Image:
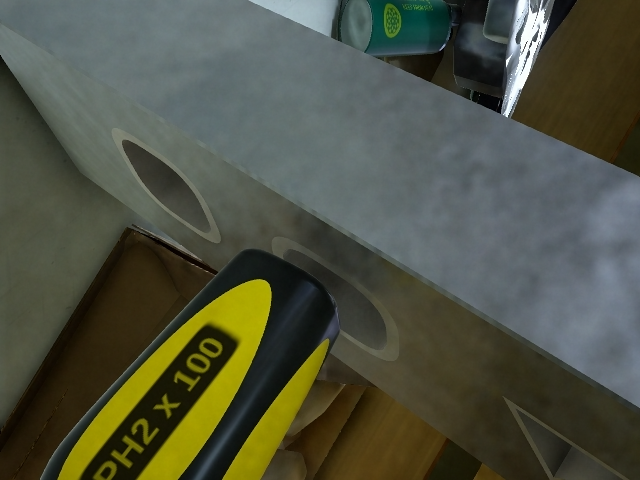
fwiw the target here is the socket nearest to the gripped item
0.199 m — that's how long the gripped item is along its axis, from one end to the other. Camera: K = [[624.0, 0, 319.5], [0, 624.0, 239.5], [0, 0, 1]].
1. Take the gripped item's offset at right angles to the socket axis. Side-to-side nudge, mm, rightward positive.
7.9 mm
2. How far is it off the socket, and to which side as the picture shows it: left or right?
7.9 mm to the left
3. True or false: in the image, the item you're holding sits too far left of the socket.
True
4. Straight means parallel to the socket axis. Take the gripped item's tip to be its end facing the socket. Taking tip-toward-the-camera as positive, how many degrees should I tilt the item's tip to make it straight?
2 degrees
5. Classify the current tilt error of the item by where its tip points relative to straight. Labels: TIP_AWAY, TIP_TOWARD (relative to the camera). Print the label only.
TIP_AWAY
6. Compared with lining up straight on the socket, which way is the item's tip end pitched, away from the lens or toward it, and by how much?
Away from the lens, 2°
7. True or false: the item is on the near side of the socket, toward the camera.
True
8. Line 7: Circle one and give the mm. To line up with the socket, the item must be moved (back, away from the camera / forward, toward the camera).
Back, away from the camera, 13.8 mm
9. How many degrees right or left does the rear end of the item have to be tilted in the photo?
6° left.
